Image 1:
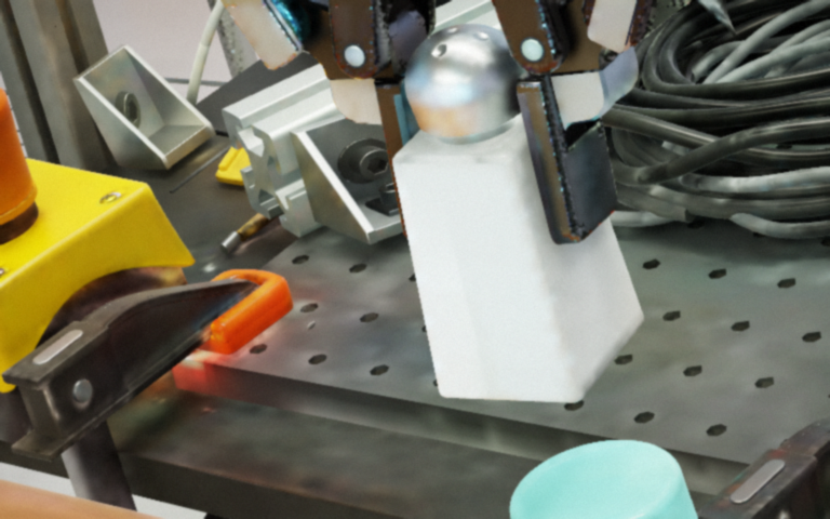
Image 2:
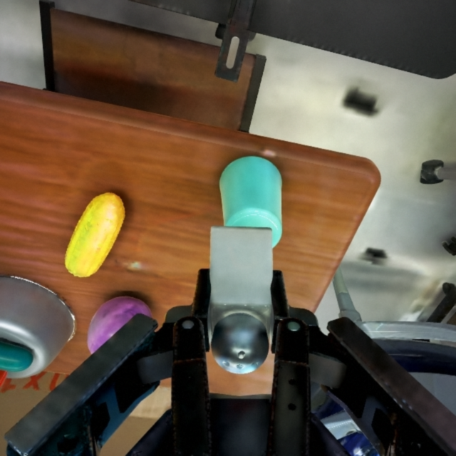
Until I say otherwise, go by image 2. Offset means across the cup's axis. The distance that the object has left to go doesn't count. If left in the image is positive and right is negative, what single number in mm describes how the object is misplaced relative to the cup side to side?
+8.4 mm
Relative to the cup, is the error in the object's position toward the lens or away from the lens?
Toward the lens
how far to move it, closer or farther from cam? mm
farther, 8.4 mm
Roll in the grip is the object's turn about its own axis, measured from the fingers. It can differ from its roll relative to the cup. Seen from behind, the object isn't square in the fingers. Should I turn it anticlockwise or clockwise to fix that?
anticlockwise
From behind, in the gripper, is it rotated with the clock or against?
with
